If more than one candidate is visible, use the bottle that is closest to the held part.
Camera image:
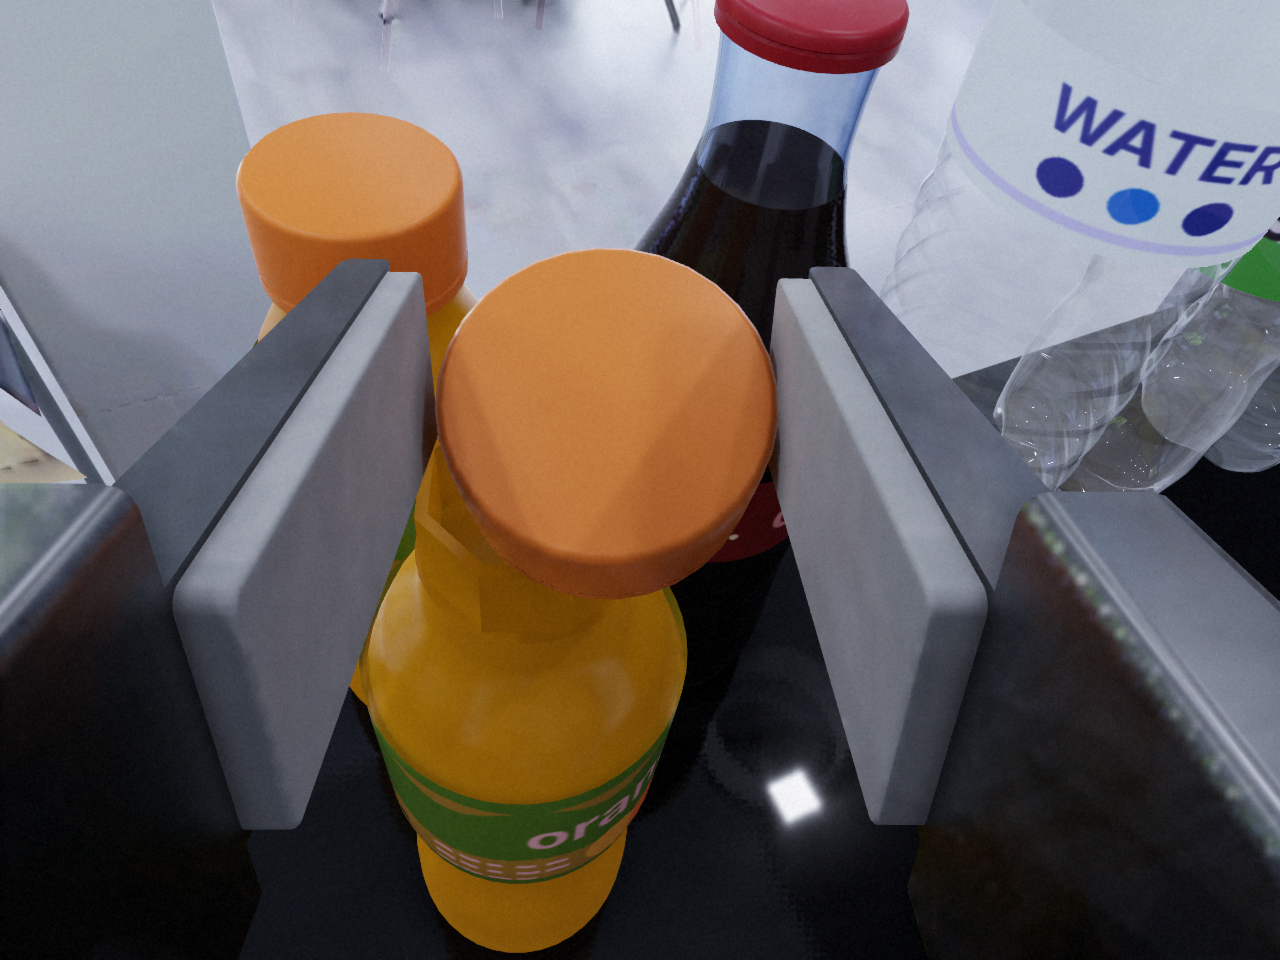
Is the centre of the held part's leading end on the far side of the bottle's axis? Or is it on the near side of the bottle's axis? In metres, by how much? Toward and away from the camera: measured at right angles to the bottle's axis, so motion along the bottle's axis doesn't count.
Far side, 0.0004 m
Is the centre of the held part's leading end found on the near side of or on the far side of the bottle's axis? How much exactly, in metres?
Far side, 0.0004 m
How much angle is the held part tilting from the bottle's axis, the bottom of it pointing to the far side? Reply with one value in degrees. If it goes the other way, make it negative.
21
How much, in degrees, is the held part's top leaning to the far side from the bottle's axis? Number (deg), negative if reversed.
-21
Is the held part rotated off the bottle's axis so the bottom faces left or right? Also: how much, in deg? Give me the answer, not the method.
Right, 3°
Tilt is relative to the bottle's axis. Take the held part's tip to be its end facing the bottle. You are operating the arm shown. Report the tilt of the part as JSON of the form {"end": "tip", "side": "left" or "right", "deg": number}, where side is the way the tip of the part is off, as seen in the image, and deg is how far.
{"end": "tip", "side": "right", "deg": 3}
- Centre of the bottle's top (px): [530, 482]
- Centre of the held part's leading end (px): [607, 455]
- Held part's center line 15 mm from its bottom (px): [608, 404]
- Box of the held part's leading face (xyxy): [460, 323, 752, 600]
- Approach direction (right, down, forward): [-0.11, 0.61, 0.79]
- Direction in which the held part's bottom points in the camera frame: [-0.04, 0.29, 0.96]
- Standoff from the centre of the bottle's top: 0.0055 m
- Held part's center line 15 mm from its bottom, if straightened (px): [619, 358]
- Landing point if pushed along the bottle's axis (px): [603, 485]
